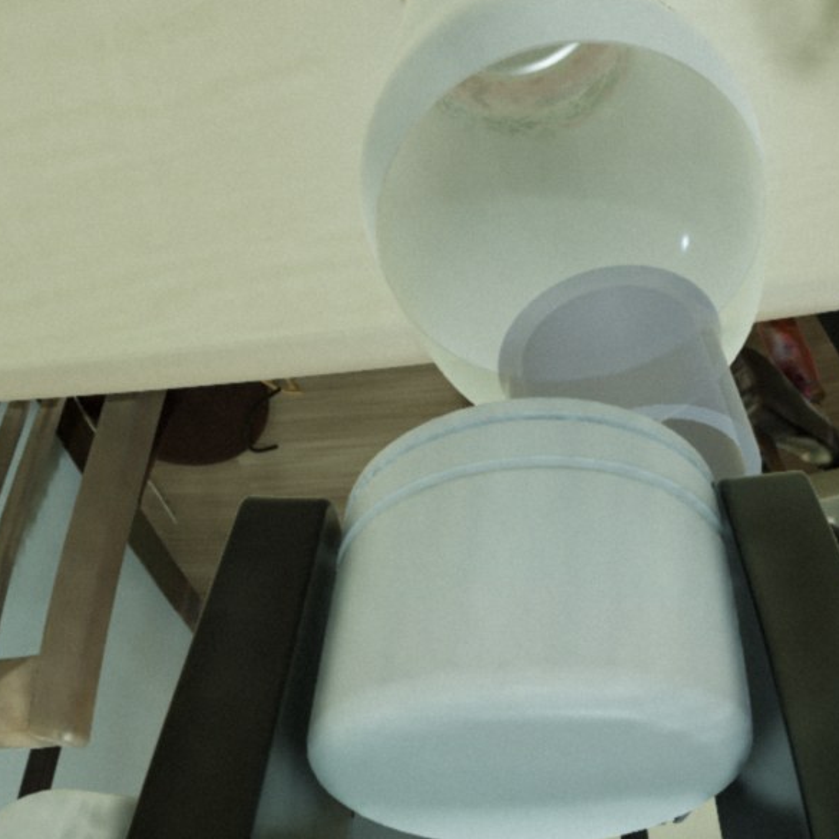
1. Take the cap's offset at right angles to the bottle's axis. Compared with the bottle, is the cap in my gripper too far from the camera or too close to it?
It's too close to the camera.
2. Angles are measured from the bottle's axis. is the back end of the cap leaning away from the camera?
no
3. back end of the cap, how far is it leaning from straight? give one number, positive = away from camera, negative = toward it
-2.8°
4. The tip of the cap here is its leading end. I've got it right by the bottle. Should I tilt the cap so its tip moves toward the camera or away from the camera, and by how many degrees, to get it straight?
Tip toward the camera, 2.8°
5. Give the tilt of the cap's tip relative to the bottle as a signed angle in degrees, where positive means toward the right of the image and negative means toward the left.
+2.6°
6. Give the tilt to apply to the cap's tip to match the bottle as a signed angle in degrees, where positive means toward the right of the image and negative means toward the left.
-2.6°
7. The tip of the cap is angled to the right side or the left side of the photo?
It is angled to the right side.
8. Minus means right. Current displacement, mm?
10.3 mm
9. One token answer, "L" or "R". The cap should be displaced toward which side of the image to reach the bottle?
R
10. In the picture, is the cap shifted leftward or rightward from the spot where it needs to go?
It's shifted leftward.
